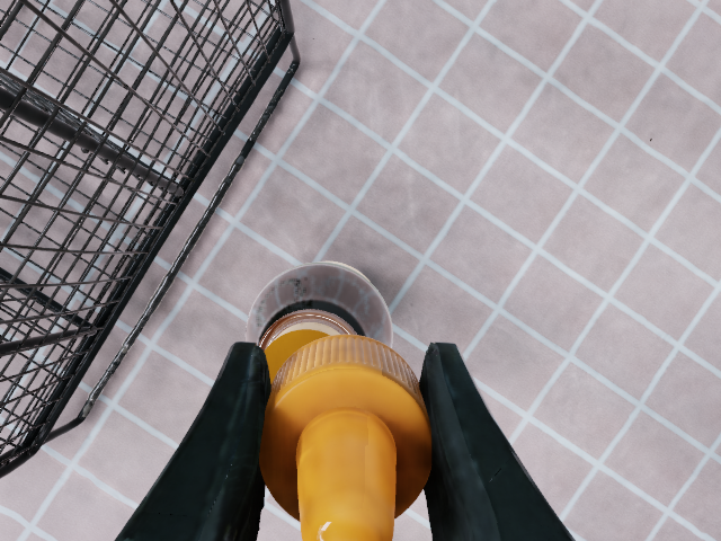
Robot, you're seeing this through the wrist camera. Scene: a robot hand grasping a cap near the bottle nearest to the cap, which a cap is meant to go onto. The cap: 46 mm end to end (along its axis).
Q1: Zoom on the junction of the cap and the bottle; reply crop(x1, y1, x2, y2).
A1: crop(160, 181, 520, 541)
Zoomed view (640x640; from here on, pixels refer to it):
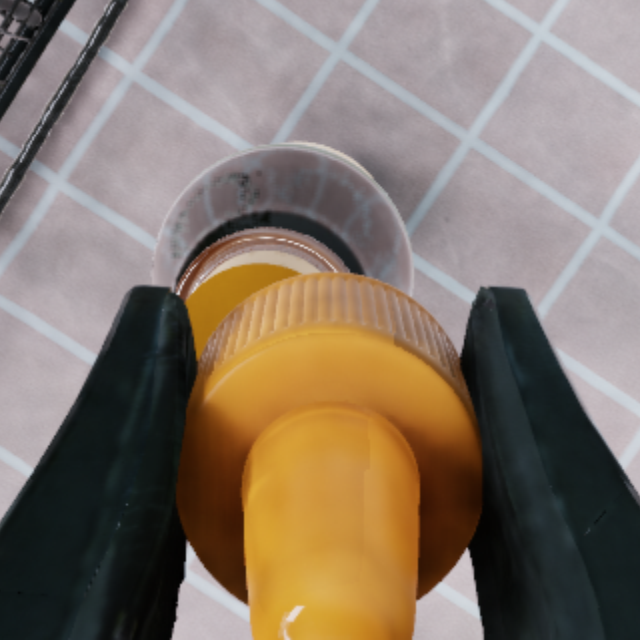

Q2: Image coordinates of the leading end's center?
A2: (329, 406)

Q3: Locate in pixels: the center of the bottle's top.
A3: (258, 352)

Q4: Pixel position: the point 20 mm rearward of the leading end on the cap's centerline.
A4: (329, 485)

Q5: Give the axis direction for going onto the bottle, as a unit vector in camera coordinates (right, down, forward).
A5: [-0.02, -0.03, 1.00]

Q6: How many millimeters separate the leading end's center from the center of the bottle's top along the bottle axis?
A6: Can't tell exactly from nearly end-on: probably 19 to 34 mm. A look from the side would settle it.

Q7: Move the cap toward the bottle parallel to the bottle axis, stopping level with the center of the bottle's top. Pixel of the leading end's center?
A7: (330, 353)

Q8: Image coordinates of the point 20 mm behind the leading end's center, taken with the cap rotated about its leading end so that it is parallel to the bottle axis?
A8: (329, 469)

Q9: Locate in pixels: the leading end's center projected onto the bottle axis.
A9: (240, 406)

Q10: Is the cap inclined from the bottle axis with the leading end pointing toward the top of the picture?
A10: yes
